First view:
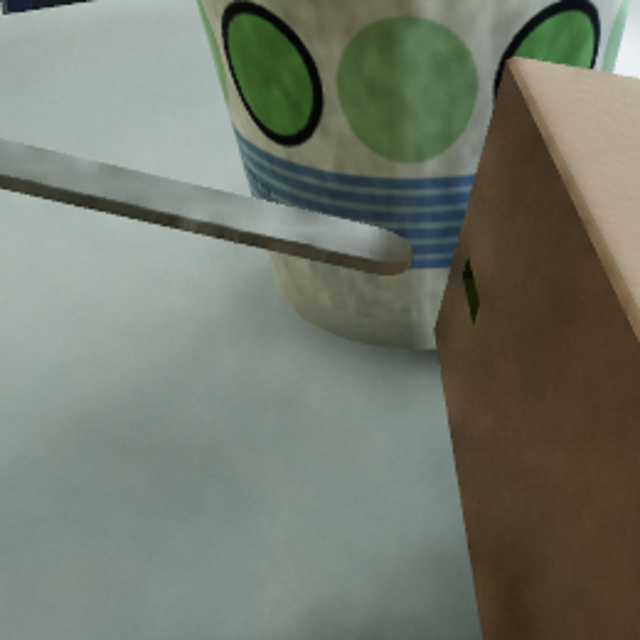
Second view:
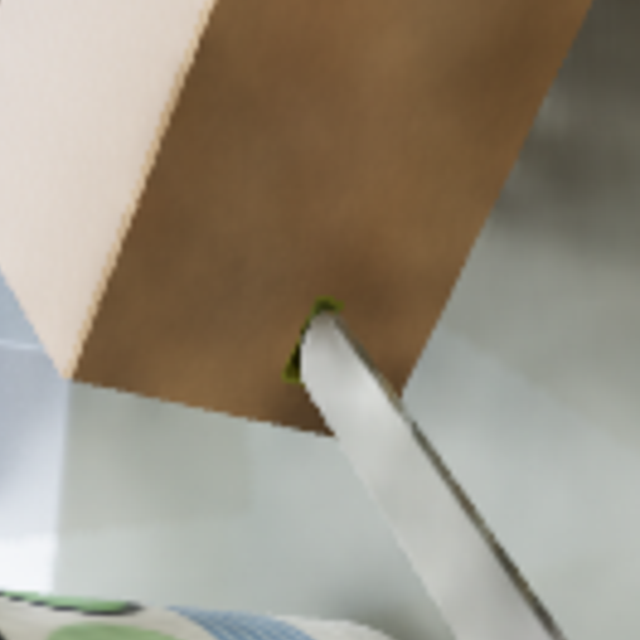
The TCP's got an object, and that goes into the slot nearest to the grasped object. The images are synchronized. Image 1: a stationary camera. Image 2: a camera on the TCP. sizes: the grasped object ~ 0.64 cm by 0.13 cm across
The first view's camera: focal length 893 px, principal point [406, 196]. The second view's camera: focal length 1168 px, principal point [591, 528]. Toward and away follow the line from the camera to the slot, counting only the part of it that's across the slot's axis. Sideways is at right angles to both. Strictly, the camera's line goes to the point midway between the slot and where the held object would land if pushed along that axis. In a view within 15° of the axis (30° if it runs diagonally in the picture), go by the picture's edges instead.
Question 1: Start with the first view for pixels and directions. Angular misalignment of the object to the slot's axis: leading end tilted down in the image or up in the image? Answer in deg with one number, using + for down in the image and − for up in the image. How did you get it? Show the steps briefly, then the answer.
Leading end at [411, 258]
20 mm back along its center line: [166, 201]
If it were straight, that would be at [161, 225]
The difference has a component of 24.9 px up in the image
At about 12.79 px/mm, that's 24.9 / 12.79 = 1.9 mm
Its tail end leans asin(1.9 / 20) = 5° that way, so its leading end points down in the image
Final answer: 5
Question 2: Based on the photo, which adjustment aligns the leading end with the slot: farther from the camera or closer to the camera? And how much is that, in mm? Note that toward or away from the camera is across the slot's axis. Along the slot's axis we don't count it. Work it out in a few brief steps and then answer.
The first view: leading end at [411, 258], slot at [470, 289]
The second view: leading end at [312, 333], slot at [311, 341]
Let g be the gap along the axis, d the offset away from the first view's camera, and s the offset downward in the first view
s ≈ -2.0 mm
In the first view it looks 5.1 mm out along the axis: 0.97 g + 0.24 d = 5.1
In the second view it looks -0.4 mm out along the axis: 0.57 g + 0.72 d + 0.4 s = -0.4
Solving: g = 6.4 mm, d = -4.5 mm
Final answer: 4.5 mm farther
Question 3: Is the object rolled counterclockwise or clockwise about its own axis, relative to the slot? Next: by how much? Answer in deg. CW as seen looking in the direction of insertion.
5° counterclockwise
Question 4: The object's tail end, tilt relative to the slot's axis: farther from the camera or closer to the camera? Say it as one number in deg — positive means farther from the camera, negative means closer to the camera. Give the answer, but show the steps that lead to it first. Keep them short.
If it were straight, the object would be seen about 80° from end-on
It's seen about 81° from end-on
Its tail end leans 81 - 80 = 1° farther from the camera, so its leading end points closer to the camera
Final answer: 1
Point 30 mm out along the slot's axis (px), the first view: [117, 244]
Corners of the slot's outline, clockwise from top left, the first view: [468, 255], [479, 304], [473, 326], [462, 276]
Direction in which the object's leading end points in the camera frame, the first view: [0.96, 0.23, 0.13]
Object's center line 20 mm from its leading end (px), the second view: [400, 470]
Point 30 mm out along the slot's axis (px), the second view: [478, 524]
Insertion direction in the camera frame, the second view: [-0.55, -0.54, 0.64]
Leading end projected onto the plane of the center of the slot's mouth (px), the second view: [282, 301]
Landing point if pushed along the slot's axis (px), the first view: [486, 268]
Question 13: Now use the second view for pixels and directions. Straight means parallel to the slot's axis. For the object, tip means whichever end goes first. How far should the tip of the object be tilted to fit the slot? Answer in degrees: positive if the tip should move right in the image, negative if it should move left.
-5°
